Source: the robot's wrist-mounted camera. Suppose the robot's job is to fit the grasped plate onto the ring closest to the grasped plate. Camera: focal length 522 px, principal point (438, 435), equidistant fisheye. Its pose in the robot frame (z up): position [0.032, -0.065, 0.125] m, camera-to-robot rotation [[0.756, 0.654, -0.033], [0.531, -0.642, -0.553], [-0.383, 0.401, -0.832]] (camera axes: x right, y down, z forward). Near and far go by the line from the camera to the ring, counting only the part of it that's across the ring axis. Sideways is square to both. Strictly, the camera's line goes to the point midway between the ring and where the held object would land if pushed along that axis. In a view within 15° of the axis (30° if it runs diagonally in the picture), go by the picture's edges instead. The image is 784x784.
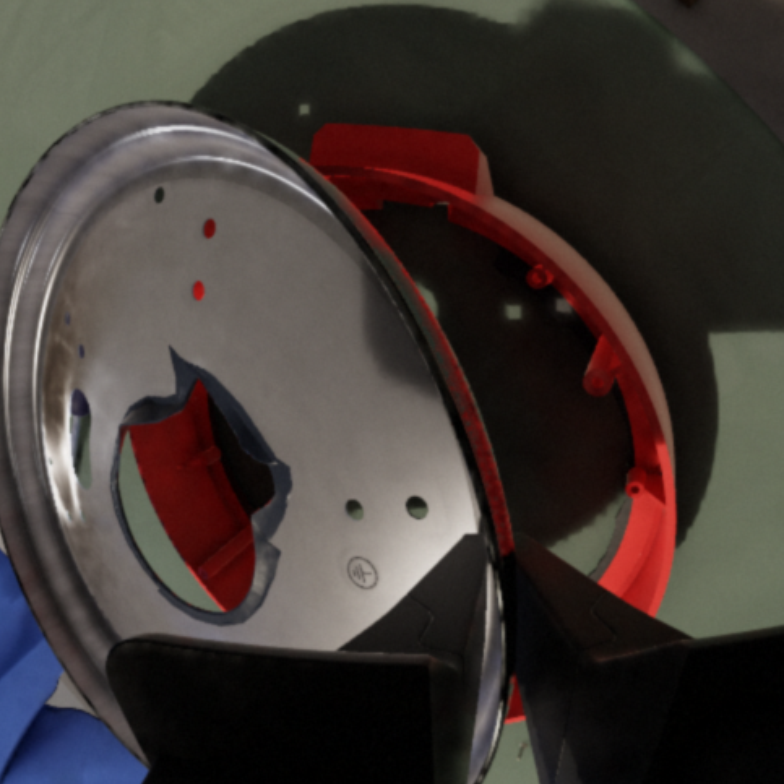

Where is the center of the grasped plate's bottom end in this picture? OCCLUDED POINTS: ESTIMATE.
(212, 530)
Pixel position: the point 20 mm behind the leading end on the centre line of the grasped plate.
(164, 553)
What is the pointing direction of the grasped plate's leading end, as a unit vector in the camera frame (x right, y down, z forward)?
[0.41, -0.22, 0.89]
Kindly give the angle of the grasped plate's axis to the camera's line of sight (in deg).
54
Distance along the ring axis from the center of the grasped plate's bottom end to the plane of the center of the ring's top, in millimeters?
33.3 mm
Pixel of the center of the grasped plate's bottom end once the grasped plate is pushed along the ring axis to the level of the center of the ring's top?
(274, 481)
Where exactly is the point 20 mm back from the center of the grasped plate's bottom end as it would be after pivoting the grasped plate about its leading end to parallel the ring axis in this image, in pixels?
(169, 564)
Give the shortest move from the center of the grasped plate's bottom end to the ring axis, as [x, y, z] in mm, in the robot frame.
[25.4, 0.6, 0.0]
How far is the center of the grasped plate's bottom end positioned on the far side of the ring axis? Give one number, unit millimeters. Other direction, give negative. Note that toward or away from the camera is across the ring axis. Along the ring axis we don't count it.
+5.3
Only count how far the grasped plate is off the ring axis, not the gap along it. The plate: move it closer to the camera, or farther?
Closer
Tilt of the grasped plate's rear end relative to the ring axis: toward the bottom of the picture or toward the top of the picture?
up
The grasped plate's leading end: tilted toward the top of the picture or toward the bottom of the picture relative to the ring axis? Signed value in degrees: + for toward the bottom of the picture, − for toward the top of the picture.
+9
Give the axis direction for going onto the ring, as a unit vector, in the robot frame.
[0.00, 0.00, -1.00]
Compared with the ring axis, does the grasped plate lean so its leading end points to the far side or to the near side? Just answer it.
far side
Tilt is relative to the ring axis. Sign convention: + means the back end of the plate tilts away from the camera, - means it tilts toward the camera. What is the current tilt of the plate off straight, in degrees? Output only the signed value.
-6
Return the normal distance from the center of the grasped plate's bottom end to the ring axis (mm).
25.4
